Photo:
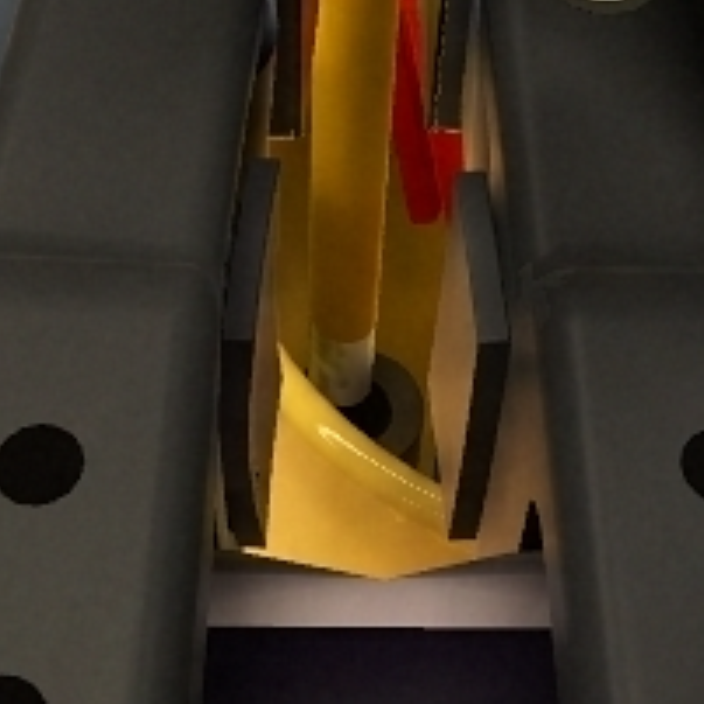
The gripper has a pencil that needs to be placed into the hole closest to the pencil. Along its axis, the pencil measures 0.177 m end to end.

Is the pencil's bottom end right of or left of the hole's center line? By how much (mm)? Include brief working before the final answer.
Bottom at (339, 379), hole at (356, 407)
Gap along the axis ≈ 0.9 mm
Pushed straight in, it lands at (339, 383)
Its miss has a component of 18.9 px left
Scale that way ≈ 8.31 px/mm
Offset = 18.9 / 8.31 = 2.3 mm
=> 2.3 mm left

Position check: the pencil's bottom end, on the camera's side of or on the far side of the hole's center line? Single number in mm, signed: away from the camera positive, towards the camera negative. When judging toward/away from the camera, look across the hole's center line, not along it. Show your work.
Bottom at (339, 379), hole at (356, 407)
Gap along the axis ≈ 0.9 mm
Pushed straight in, it lands at (339, 383)
Its miss has a component of 22.3 px away from the camera
Scale that way ≈ 7.32 px/mm
Offset = 22.3 / 7.32 = 3.0 mm
=> 3.0

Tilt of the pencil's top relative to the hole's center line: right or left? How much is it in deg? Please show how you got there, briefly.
Bottom at (339, 379)
50 mm back along its center line: (350, 111)
If it were straight, that would be at (356, 108)
The difference has a component of 5.2 px left
At about 10.23 px/mm, that's 5.2 / 10.23 = 0.5 mm
Its top leans asin(0.5 / 50) = 1° that way, so its bottom points right
=> 1° left
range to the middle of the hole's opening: 19.7 cm
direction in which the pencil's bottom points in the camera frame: [-0.06, 0.68, 0.73]
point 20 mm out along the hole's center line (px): (363, 313)
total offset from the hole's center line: 3.8 mm
